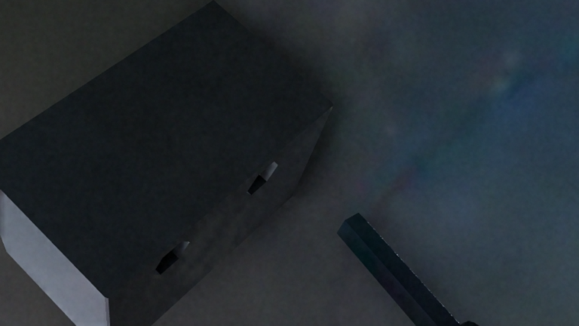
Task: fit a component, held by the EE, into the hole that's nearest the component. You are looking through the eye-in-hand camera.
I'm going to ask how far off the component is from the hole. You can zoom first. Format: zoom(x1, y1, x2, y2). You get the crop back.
zoom(190, 36, 480, 326)
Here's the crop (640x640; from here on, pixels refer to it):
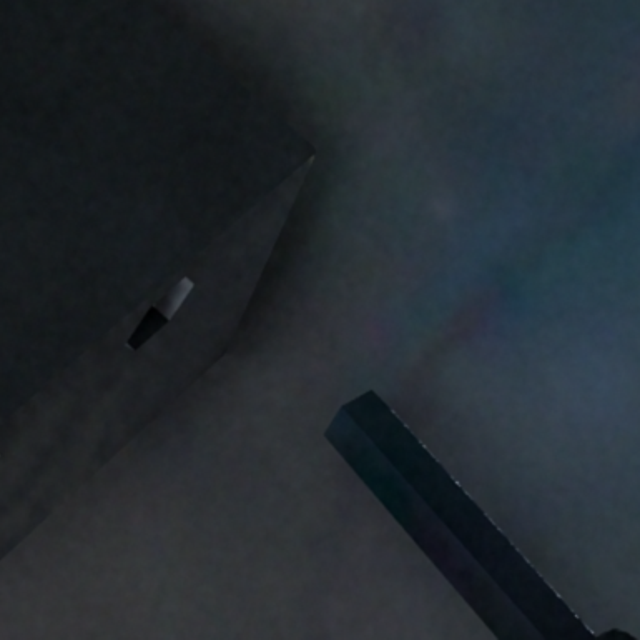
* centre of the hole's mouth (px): (160, 314)
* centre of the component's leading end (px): (353, 417)
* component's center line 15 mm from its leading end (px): (444, 521)
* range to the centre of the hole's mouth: 16.2 cm
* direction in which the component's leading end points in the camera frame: [-0.56, -0.64, 0.53]
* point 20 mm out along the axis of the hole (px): (299, 443)
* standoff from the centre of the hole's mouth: 22.1 mm
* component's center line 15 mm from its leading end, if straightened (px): (462, 516)
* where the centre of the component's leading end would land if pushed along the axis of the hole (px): (201, 279)
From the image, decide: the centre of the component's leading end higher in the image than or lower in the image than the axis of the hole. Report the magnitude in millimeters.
5.7 mm higher
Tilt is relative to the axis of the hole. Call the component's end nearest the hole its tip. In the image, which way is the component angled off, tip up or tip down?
Tip up
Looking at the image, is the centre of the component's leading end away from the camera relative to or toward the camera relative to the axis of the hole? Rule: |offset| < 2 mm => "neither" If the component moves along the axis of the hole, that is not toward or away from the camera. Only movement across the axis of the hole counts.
away
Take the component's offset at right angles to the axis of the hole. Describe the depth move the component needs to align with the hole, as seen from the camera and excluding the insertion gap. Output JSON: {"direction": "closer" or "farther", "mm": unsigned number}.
{"direction": "closer", "mm": 3.3}
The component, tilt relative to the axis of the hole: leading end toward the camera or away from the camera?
away
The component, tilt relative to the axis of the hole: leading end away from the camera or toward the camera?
away
